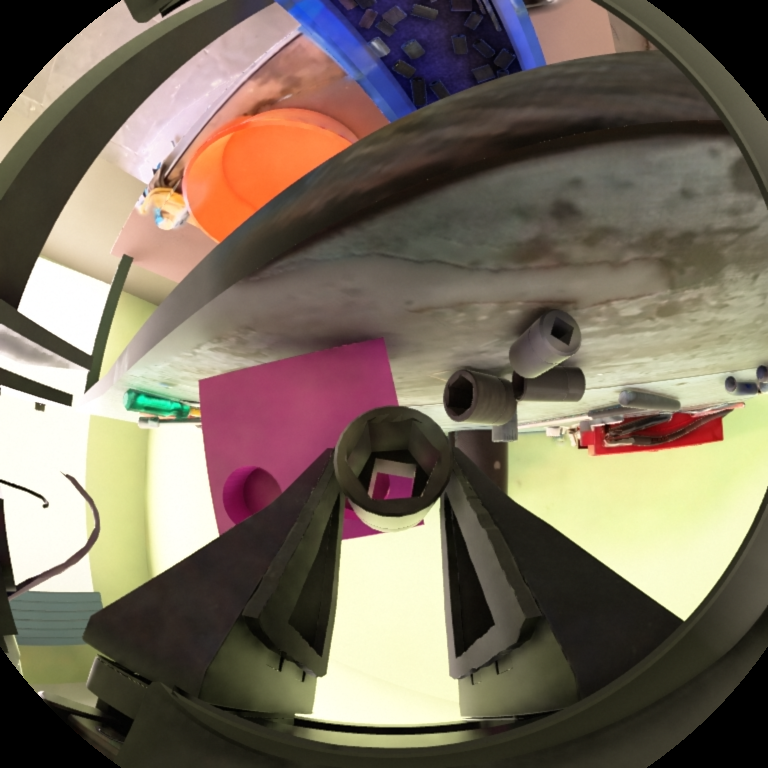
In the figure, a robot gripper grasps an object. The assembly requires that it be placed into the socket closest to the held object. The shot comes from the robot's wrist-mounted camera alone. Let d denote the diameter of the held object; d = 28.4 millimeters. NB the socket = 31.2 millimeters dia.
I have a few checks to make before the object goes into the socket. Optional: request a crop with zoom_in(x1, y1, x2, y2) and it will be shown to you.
zoom_in(260, 360, 500, 600)
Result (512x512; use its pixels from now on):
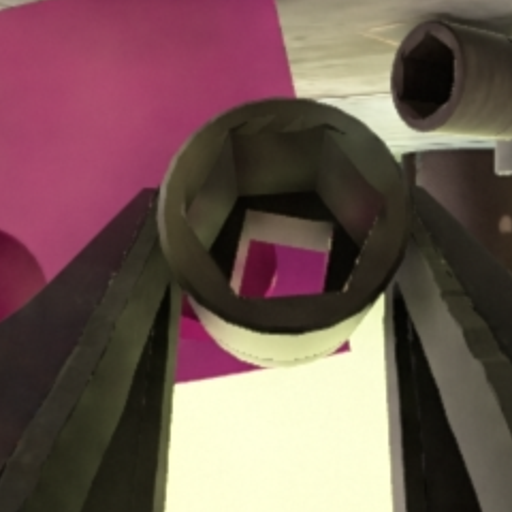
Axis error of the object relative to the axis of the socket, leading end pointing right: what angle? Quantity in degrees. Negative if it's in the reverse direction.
-1
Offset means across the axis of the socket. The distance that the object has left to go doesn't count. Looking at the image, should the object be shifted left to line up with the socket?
Yes
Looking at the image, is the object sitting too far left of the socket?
No
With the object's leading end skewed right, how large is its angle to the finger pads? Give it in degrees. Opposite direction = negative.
0
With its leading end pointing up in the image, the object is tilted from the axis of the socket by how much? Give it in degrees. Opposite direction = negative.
-19
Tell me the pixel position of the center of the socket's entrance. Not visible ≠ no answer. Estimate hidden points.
(198, 264)
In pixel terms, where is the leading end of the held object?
(280, 282)
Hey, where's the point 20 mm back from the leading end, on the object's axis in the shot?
(282, 250)
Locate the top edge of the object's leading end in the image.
(280, 200)
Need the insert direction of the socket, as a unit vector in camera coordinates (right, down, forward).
[0.02, 0.23, 0.97]
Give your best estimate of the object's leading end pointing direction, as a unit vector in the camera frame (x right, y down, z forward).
[0.01, 0.53, 0.85]
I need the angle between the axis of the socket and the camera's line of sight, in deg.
8
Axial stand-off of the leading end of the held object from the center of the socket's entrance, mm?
Hard to tell when looking along the axis: roughly 16 to 31 mm. A side view would settle it.
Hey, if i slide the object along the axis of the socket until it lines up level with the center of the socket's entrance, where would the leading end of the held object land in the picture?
(280, 268)
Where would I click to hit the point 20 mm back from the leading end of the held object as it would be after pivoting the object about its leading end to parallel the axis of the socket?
(281, 298)
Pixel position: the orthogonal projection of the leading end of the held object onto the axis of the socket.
(180, 276)
